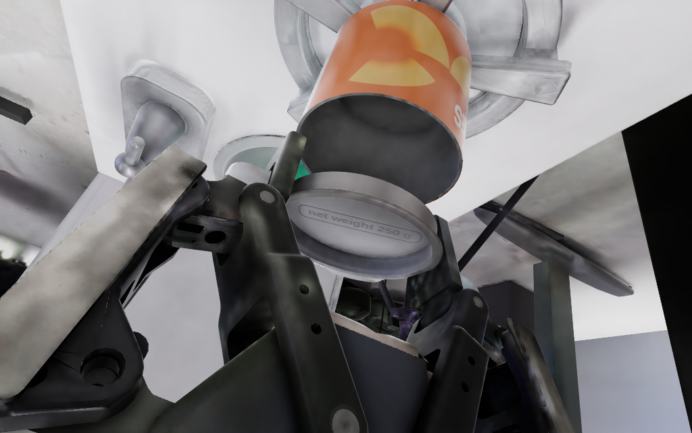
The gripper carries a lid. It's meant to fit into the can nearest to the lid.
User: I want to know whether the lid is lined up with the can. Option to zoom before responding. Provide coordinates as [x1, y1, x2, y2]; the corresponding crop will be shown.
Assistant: [240, 40, 500, 300]
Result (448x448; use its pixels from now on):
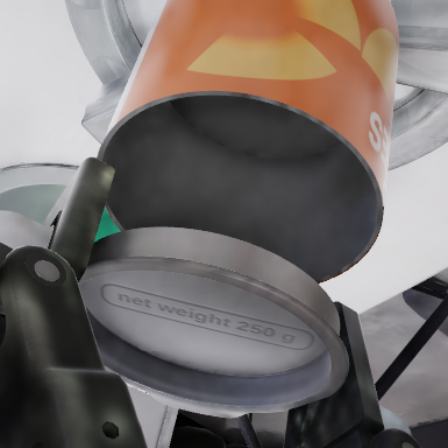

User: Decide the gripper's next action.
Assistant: Move the lid 0.0008 m right and 0.0128 m to the near side. Then guide it straight in.

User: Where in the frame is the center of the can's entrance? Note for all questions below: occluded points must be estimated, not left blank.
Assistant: x=233, y=207

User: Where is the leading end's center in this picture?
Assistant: x=202, y=312

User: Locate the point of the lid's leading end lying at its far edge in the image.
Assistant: x=189, y=365

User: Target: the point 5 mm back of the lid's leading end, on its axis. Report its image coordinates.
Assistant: x=197, y=331

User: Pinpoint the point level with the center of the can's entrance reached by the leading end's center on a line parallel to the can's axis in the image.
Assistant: x=221, y=240

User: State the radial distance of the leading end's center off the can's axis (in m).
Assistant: 0.0128 m
